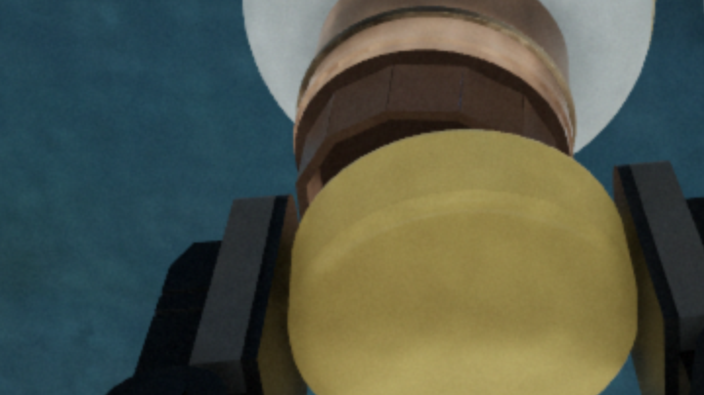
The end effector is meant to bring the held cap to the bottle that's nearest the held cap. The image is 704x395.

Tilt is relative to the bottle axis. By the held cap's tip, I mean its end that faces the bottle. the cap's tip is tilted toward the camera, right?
no
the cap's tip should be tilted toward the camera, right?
yes
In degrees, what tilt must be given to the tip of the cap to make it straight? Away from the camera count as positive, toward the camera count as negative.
-2°
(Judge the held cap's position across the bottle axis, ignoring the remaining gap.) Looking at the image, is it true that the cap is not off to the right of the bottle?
No
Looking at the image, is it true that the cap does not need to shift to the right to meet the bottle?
Yes
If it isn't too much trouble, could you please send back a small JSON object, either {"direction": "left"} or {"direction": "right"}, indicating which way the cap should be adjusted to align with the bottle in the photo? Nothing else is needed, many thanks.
{"direction": "left"}
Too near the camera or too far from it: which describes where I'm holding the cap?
Too near the camera.
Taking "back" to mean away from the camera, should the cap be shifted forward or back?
back
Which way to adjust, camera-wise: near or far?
Far.
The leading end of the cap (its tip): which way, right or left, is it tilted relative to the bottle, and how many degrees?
Left, 6°
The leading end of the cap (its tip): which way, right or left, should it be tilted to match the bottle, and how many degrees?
Right, 6°
